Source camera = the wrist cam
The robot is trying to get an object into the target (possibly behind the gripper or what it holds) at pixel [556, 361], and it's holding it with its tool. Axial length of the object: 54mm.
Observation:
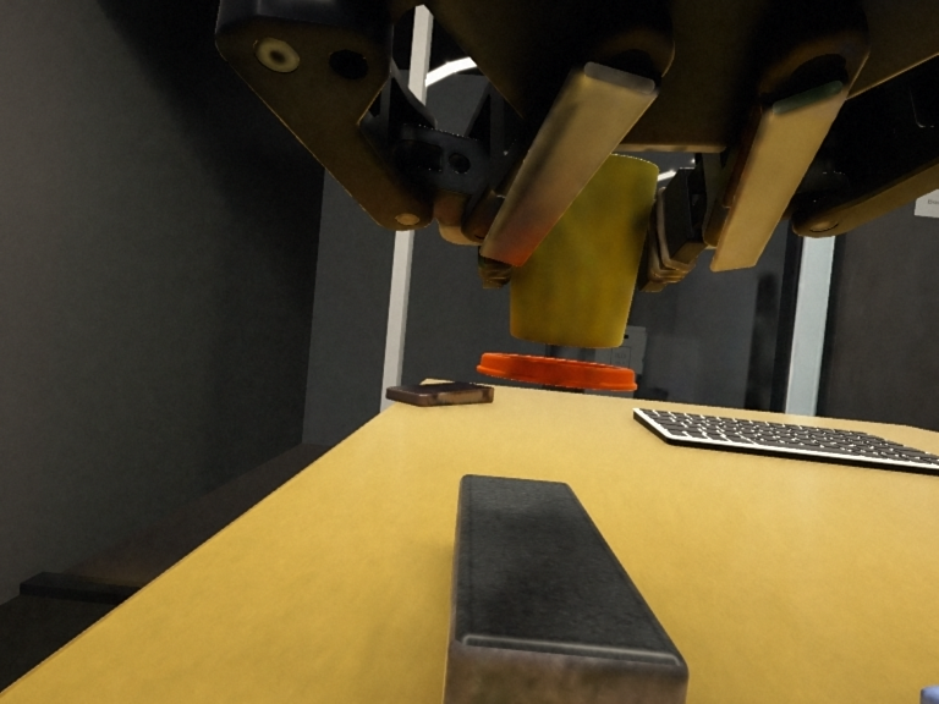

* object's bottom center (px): (564, 339)
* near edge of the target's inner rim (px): (556, 364)
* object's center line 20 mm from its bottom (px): (571, 278)
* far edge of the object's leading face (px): (565, 334)
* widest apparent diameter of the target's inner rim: 120 px
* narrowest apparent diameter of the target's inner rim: 5 px
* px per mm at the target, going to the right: 3.1
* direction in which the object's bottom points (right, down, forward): [-0.08, 0.99, 0.15]
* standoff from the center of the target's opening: 7.5 mm
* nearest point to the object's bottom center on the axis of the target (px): (559, 339)
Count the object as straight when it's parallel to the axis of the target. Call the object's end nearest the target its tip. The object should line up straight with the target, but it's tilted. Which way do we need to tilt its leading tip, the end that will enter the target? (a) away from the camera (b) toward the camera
b
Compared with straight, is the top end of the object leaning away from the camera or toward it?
Toward
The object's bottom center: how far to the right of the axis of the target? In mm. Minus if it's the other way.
1.9
